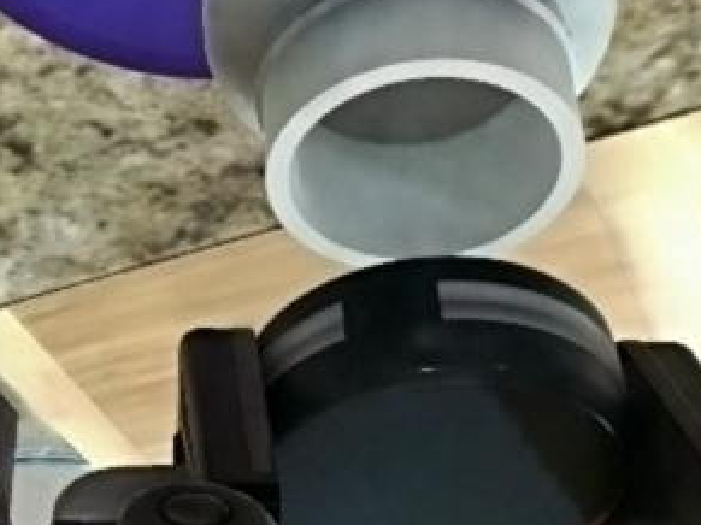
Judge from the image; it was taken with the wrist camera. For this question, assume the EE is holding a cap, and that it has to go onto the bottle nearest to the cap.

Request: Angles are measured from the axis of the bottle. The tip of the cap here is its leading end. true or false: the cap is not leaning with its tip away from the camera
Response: false

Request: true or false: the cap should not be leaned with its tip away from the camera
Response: true

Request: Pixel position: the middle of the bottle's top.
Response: [423, 174]

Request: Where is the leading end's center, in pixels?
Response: [424, 377]

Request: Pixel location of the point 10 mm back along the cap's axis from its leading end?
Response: [434, 455]

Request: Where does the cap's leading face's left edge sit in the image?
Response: [240, 398]

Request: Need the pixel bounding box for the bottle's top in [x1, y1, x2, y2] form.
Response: [264, 58, 587, 273]

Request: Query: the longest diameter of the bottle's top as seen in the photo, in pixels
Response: 323 px

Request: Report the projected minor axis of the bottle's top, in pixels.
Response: 210 px

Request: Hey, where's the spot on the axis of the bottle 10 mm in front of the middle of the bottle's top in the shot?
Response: [431, 241]

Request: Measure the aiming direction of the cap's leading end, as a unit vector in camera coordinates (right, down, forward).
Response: [0.01, -0.78, 0.63]

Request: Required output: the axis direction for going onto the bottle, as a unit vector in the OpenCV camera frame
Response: [0.02, -0.80, 0.59]

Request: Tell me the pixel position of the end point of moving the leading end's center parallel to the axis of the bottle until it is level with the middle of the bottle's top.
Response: [404, 173]

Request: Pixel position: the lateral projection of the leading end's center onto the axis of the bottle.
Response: [446, 377]

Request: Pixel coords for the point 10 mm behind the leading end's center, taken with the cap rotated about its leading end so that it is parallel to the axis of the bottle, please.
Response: [432, 458]
